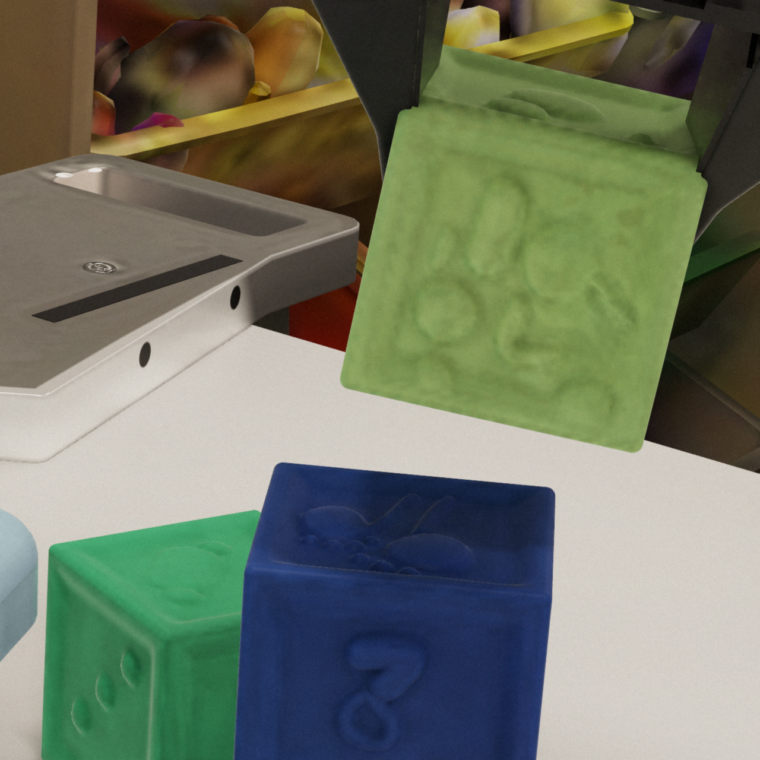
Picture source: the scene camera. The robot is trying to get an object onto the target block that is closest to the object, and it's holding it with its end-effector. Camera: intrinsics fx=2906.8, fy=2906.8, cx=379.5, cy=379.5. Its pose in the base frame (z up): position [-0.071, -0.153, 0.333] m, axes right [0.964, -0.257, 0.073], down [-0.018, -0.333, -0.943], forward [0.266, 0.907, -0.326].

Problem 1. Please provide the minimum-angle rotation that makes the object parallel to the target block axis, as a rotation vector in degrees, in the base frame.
[0, -8, 0]
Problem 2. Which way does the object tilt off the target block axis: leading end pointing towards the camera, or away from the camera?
Towards
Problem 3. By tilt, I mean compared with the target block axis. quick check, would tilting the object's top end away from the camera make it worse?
yes
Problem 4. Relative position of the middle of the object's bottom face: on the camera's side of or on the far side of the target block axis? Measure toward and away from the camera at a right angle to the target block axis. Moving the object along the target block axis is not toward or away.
Far side
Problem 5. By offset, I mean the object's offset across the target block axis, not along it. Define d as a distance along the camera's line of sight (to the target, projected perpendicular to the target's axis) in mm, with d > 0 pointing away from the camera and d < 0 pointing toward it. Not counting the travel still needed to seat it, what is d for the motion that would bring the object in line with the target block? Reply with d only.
-14
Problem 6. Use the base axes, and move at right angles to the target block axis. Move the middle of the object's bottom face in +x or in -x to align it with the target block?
-x
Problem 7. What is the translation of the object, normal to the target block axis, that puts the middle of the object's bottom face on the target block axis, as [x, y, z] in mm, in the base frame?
[-17.4, -9.2, 0.0]
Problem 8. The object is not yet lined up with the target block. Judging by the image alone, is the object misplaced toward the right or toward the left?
Toward the right
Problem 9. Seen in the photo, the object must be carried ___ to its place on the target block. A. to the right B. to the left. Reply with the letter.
B
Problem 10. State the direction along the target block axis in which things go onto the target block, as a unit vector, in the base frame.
[0.00, 0.00, -1.00]
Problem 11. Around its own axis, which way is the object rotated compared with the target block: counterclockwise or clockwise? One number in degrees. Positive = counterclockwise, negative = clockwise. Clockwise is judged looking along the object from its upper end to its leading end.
-1.3
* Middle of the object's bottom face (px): (495, 380)
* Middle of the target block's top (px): (406, 524)
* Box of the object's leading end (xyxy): [337, 308, 640, 459]
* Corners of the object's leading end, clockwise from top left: (363, 308), (638, 371), (640, 459), (337, 389)
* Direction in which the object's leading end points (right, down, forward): [-0.21, 0.93, 0.29]
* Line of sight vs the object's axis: 73.6°
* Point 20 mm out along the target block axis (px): (415, 420)
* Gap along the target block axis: 24 mm
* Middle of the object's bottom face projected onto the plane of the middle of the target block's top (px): (484, 502)
